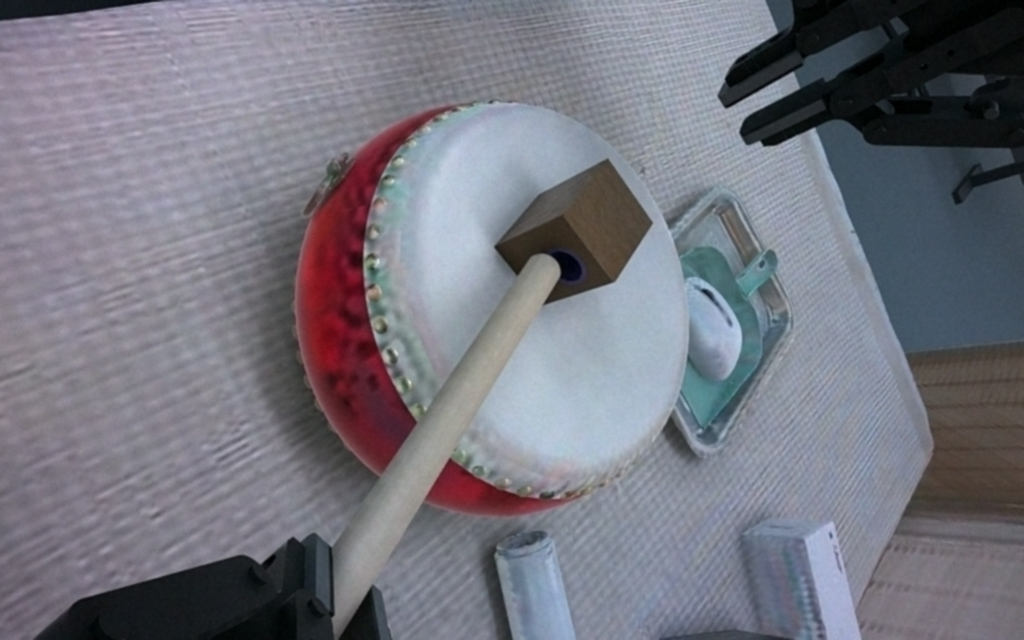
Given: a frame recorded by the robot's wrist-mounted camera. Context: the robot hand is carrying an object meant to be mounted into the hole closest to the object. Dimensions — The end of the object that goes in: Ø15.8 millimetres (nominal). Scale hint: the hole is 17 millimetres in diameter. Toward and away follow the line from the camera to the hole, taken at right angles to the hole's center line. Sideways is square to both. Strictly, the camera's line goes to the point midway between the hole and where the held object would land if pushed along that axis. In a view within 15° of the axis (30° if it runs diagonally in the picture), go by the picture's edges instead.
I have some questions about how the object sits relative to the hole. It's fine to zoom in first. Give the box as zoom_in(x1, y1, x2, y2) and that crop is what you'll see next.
zoom_in(460, 190, 630, 360)
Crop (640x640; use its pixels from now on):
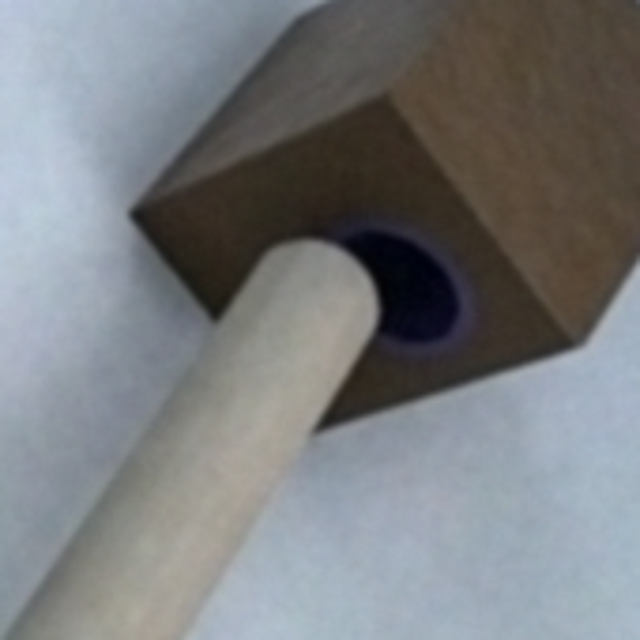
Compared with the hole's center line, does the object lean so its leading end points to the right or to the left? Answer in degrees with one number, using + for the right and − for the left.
-3
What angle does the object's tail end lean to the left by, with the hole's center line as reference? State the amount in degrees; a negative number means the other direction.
-3
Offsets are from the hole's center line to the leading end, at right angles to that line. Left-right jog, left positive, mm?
-7.0 mm
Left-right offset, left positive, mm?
7.0 mm
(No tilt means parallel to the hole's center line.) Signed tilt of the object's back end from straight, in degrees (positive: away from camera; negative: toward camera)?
-7°
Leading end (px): (322, 287)
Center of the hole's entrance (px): (395, 288)
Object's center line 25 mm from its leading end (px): (240, 414)
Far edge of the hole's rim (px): (366, 324)
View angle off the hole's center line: 49°
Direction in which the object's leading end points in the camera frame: [0.41, -0.63, 0.66]
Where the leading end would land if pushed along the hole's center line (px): (342, 261)
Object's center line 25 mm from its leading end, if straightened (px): (220, 420)
